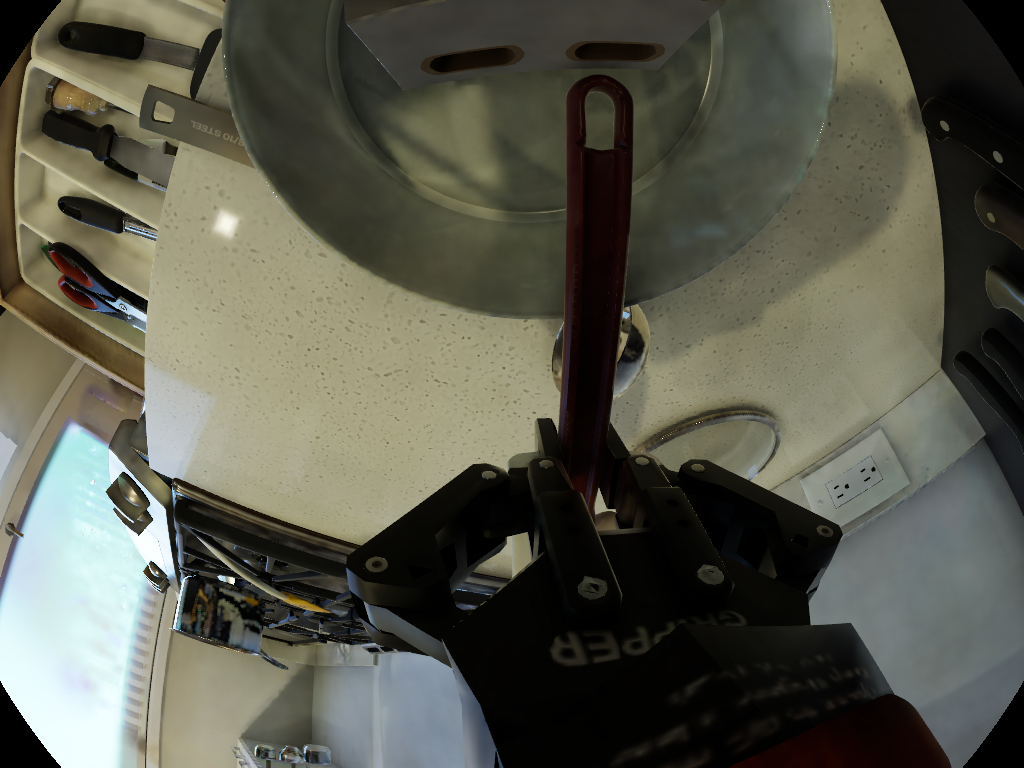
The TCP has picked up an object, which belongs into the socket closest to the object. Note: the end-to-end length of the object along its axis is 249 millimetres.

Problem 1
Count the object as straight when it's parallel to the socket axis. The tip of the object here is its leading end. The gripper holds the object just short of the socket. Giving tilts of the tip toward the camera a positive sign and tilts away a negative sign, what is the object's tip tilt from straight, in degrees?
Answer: +2.6°
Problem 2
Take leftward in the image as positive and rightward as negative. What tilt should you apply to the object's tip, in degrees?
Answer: 7.6°
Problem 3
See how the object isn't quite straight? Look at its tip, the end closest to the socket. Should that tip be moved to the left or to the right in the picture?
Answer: Left
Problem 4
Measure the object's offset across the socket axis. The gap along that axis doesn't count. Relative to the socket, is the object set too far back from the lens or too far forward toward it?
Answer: Too far back from the lens, 10.5 mm.
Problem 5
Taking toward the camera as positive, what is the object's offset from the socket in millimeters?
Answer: -10.5 mm
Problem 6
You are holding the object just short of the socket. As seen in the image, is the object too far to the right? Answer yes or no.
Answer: No
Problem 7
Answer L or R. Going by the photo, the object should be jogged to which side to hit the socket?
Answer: R
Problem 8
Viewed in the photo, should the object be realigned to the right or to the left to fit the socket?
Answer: Right
